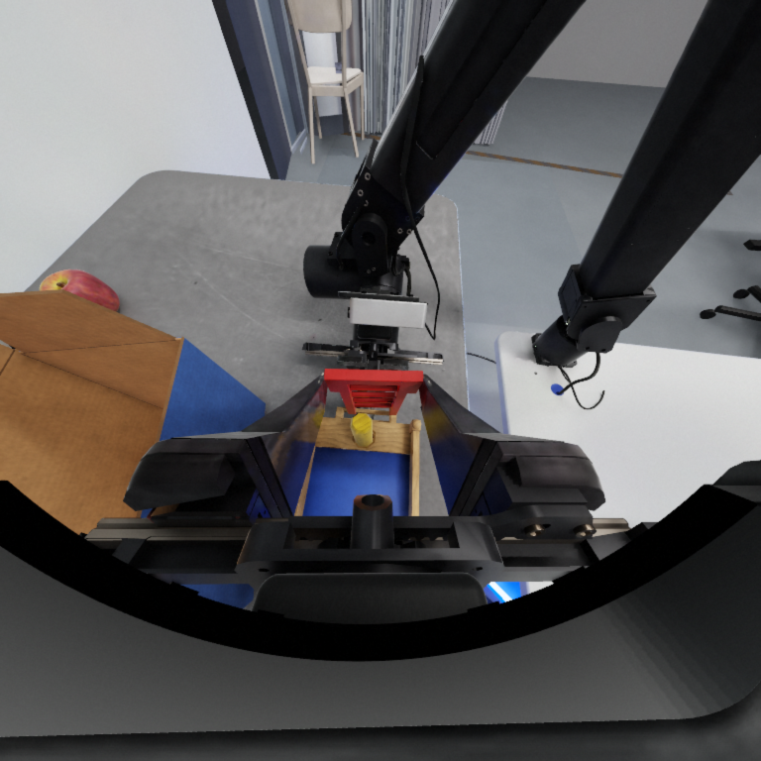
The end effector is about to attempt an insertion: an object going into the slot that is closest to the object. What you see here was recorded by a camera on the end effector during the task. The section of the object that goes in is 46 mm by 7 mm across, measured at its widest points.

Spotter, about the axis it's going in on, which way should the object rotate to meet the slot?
Clockwise
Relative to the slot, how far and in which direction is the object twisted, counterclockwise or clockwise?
It's twisted 4° counterclockwise.
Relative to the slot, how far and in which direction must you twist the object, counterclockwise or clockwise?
Twist it 4° clockwise.
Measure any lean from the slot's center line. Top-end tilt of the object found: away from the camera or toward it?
The top end is tilted 5° toward the camera.
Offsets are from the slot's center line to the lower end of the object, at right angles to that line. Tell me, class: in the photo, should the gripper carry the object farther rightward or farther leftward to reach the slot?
It should carry it farther leftward.
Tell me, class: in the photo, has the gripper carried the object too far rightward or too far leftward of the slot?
It has carried it too far rightward.
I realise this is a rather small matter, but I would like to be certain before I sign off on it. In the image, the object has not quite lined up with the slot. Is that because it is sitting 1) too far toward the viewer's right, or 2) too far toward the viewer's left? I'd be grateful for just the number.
1
